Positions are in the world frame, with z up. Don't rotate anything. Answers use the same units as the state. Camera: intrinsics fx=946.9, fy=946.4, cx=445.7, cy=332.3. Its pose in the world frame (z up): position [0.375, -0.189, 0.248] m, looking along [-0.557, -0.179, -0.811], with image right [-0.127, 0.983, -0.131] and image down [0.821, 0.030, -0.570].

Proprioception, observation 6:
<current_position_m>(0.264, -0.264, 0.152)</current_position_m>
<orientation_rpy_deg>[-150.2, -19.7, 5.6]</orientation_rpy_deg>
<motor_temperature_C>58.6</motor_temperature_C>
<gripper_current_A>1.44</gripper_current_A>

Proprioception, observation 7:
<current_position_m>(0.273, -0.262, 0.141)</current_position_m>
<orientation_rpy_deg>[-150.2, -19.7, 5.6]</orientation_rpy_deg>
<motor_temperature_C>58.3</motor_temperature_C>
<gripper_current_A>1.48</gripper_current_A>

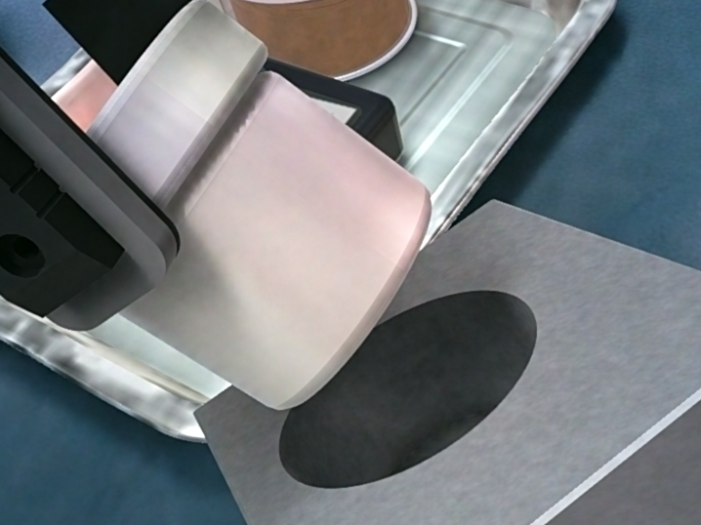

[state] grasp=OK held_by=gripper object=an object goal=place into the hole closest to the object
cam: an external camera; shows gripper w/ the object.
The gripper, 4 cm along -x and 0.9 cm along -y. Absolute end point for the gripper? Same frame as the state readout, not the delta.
(0.233, -0.271, 0.141)
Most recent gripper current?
1.48 A
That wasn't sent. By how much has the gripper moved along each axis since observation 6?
(0.009, 0.002, -0.011)
